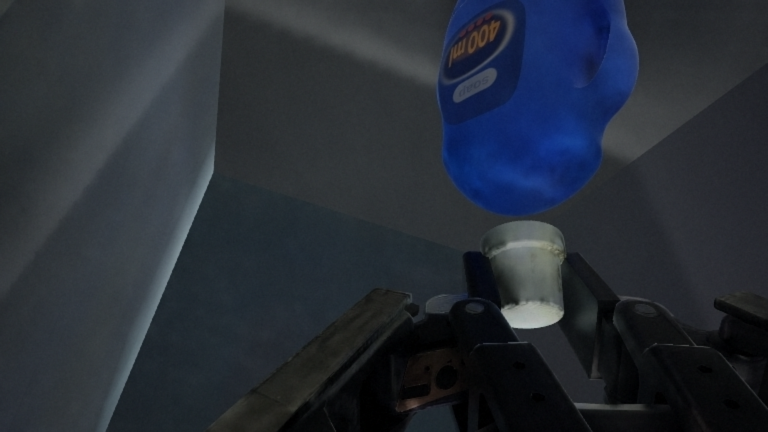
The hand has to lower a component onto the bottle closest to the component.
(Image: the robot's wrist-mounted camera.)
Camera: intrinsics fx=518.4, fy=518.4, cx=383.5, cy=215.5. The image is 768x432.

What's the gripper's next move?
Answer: Swing the component's back end 6.8° left, pivoting on its leading end. Then push it straight on.
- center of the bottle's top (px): (522, 204)
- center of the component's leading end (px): (520, 241)
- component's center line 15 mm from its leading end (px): (525, 285)
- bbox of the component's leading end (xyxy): [479, 219, 563, 261]
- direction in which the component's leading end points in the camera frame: [0.05, -0.83, 0.55]
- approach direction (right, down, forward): [0.16, -0.85, 0.50]
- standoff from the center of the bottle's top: 13.7 mm
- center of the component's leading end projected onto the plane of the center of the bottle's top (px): (522, 205)
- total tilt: 7.0°
